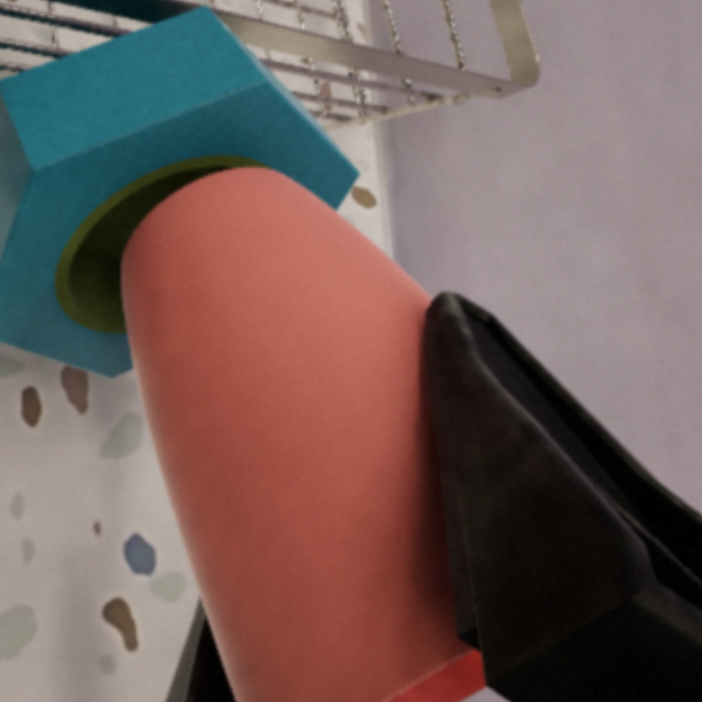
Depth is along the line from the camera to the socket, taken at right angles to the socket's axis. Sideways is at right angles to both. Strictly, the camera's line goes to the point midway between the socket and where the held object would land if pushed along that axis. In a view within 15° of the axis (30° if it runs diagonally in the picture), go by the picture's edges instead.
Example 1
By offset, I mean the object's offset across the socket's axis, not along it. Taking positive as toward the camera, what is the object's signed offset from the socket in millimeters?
+15.3 mm
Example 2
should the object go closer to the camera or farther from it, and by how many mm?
farther from the camera, 15.3 mm
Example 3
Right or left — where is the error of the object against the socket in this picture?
Right
